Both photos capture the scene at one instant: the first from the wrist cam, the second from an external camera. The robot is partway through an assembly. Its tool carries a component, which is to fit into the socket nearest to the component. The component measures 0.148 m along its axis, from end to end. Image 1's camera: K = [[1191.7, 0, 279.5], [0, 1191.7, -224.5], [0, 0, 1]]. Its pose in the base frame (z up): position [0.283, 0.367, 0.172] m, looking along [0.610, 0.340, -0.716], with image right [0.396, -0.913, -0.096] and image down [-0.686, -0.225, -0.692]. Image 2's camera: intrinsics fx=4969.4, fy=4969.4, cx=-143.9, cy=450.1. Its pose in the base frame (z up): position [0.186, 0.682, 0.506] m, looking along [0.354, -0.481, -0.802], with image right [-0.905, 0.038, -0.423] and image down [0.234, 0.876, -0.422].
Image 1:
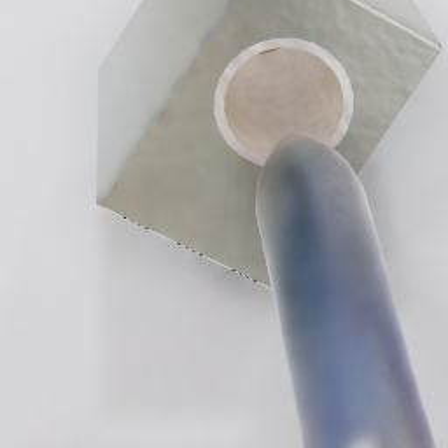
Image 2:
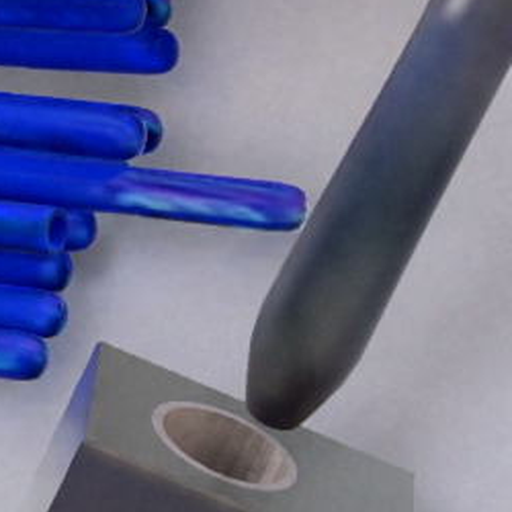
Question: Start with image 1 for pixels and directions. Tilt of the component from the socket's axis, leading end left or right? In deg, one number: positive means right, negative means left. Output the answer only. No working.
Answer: 1
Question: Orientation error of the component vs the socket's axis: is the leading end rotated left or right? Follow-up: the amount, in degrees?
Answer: Right, 1°
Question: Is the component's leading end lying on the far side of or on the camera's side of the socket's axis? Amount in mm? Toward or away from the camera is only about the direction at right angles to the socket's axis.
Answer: Far side, 5.3 mm
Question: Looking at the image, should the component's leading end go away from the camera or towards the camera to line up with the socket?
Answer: Towards
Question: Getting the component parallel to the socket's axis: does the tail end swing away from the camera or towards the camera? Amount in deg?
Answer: Away, 1°
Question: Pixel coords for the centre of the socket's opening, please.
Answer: (284, 104)
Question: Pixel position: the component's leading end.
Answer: (297, 154)
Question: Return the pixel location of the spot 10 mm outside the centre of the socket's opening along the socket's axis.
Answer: (296, 144)
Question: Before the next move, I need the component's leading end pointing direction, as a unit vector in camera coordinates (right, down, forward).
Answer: [-0.12, -0.21, 0.97]
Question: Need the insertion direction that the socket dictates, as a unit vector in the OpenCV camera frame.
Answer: [-0.14, -0.22, 0.97]
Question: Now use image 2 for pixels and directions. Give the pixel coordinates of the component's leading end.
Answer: (268, 418)
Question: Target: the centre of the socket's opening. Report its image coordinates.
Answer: (225, 445)
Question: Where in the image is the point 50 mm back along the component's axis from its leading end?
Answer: (455, 49)
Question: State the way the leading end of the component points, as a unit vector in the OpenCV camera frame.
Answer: [-0.38, 0.81, 0.45]
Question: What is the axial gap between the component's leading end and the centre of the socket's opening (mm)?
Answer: 3.5 mm
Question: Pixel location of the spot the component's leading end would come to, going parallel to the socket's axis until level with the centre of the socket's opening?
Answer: (256, 444)
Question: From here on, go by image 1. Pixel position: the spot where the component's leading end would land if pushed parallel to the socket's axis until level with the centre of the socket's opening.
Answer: (293, 140)
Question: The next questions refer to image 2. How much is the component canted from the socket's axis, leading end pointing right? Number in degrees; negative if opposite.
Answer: 0
